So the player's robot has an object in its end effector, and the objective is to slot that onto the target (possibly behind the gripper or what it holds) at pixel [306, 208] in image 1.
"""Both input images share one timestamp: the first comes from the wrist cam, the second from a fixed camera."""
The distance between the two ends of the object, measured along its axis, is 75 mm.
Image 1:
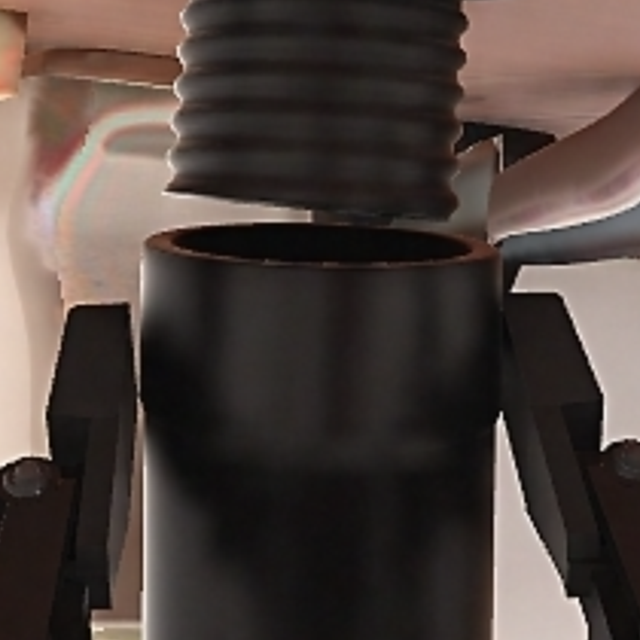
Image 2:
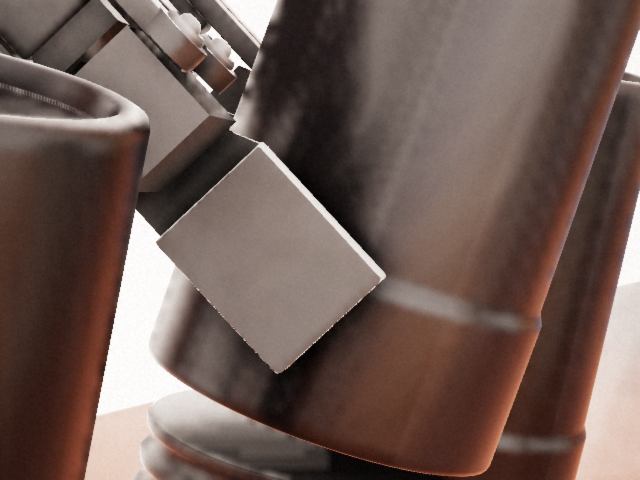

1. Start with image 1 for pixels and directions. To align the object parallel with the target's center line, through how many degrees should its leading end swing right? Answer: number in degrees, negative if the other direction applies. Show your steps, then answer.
Leading end at (320, 242)
30 mm back along its center line: (317, 500)
If it were straight, that would be at (300, 505)
The difference has a component of 16.9 px right
At about 8.53 px/mm, that's 16.9 / 8.53 = 2.0 mm
Its rear end leans asin(2.0 / 30) = 4° that way, so its leading end points left
Final answer: 4

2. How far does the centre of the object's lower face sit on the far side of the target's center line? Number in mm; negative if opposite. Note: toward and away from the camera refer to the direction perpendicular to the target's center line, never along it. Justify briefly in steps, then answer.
Image 1: leading end at (320, 242), target at (306, 208)
Image 2: leading end at (318, 405), target at (294, 436)
Let g be the gap along the axis, d the offset away from image 1's camera, and s the offset to the right in image 1
s ≈ 2.0 mm
In image 1 it looks 3.8 mm out along the axis: 1.0 g + 0.01 d = 3.8
In image 2 it looks 1.9 mm across the axis (right is positive): 1.0 d + 0.06 s = 1.9
Solving: g = 3.8 mm, d = 1.8 mm
Final answer: 1.8

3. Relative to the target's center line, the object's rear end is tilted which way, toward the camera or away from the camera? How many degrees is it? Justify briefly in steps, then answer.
If it were straight, the object would be seen about 90° from end-on
It's seen about 97° from end-on
Its rear end leans 97 - 90 = 7° away from the camera, so its leading end points toward the camera
Final answer: Away, 7 deg

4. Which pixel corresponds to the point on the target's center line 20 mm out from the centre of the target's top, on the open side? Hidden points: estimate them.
(292, 381)

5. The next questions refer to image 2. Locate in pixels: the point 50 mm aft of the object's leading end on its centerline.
(460, 7)

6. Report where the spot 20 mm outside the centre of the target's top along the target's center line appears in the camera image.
(331, 274)

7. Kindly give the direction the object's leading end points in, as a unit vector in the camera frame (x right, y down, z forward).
[-0.33, 0.94, 0.12]

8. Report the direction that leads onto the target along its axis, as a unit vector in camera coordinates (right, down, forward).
[-0.22, 0.96, 0.18]

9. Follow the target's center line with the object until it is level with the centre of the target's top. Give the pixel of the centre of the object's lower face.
(311, 435)

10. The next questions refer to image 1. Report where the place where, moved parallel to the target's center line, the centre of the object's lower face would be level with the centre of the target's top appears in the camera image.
(322, 210)

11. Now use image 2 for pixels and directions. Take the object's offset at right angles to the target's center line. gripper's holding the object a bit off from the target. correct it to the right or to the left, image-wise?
to the left

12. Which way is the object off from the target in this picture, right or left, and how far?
Right, 1.9 mm
